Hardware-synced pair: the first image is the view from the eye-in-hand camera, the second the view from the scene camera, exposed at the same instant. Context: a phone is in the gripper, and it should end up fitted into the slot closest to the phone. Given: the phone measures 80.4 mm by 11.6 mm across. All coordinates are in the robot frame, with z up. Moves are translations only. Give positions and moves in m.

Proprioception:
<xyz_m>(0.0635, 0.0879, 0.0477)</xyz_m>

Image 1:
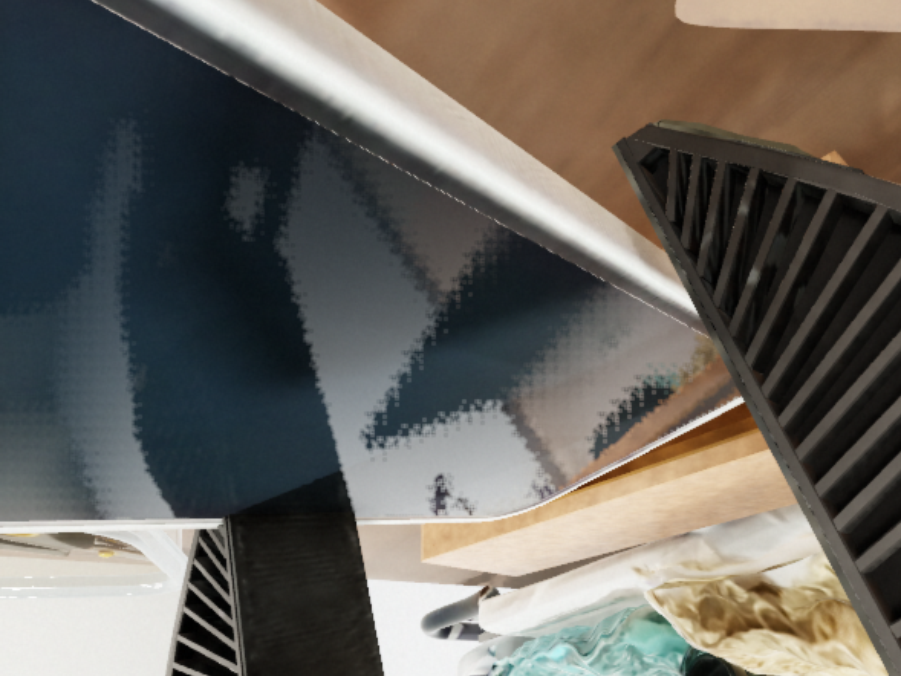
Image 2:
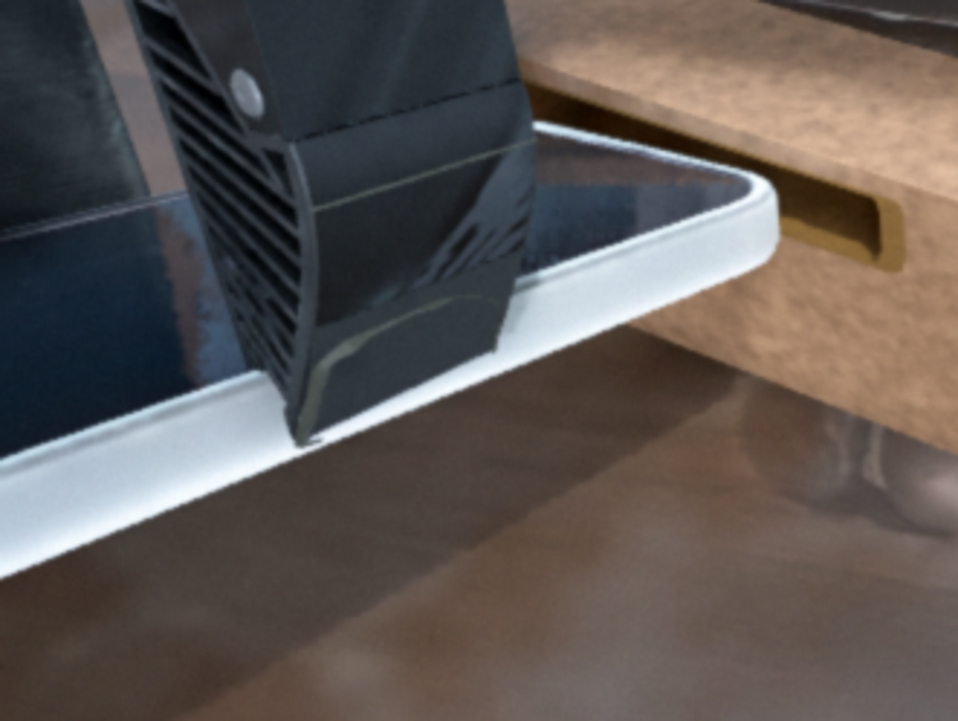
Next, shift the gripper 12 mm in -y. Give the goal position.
(0.0635, 0.0759, 0.0477)
